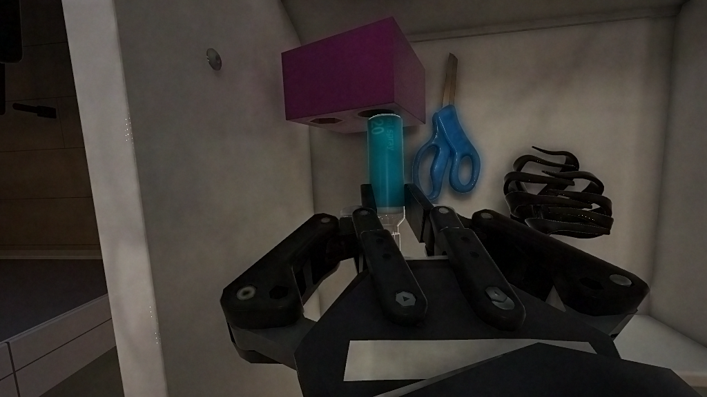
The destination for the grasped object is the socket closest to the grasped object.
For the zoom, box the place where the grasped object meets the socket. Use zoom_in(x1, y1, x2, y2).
zoom_in(290, 100, 450, 260)
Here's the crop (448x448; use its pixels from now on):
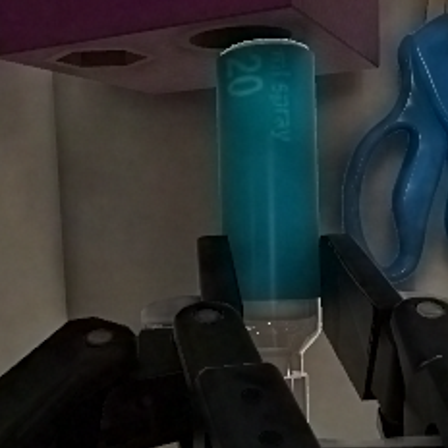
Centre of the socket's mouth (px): (240, 38)
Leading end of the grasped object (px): (264, 51)
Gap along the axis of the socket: 3.8 mm
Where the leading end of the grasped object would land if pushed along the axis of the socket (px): (263, 35)
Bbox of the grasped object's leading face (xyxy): [218, 35, 310, 65]
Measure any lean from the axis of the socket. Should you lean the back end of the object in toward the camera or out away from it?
away
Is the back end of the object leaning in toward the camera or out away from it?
toward
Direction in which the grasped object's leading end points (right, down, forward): [-0.03, -1.00, 0.01]
